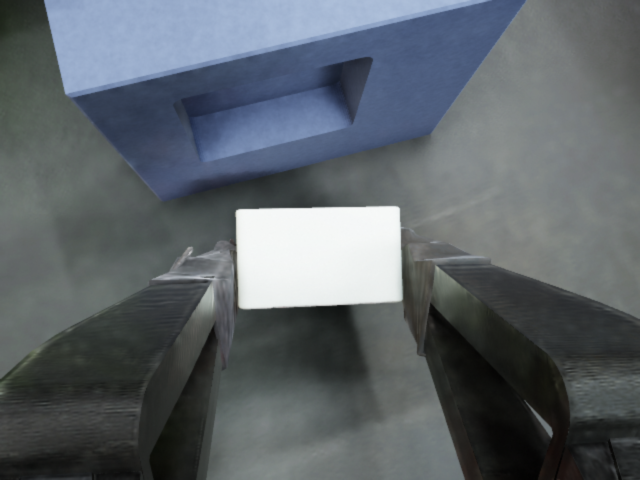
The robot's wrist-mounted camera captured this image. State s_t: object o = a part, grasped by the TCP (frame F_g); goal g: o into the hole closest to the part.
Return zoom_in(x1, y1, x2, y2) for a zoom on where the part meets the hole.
zoom_in(110, 10, 500, 400)
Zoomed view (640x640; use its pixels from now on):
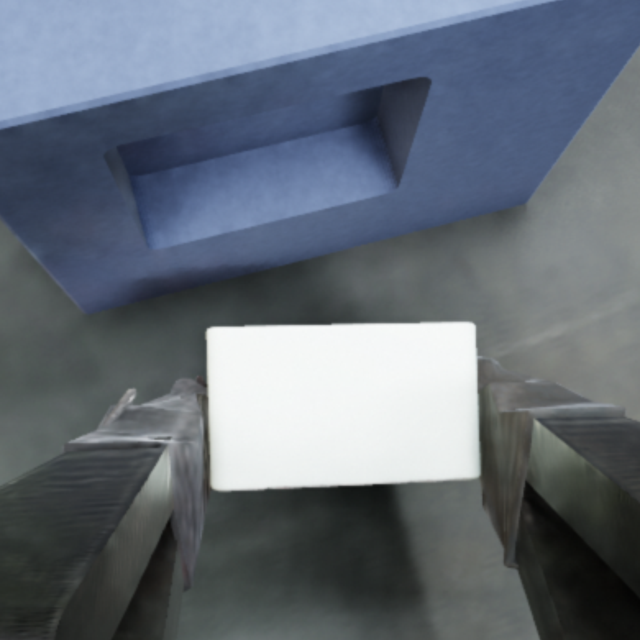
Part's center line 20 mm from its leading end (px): (334, 466)
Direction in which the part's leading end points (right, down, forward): [-0.03, -1.00, 0.04]
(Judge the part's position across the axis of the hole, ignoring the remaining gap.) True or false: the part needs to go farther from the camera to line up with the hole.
False
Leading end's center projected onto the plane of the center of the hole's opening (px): (290, 193)
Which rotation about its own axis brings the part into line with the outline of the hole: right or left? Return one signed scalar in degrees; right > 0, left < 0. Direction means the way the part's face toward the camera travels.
-3
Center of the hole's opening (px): (273, 173)
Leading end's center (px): (330, 335)
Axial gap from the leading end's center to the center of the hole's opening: 23.2 mm
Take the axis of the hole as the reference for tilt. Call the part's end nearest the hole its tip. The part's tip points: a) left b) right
b
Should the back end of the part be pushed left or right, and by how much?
Right, 14°
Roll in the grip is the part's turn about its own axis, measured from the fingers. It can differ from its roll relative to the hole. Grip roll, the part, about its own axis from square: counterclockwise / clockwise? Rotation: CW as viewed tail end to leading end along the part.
Clockwise
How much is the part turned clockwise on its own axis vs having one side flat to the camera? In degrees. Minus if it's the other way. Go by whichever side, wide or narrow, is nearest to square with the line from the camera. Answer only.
7
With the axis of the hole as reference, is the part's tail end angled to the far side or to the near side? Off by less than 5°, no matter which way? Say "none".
Far side
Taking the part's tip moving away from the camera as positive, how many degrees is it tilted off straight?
-6°
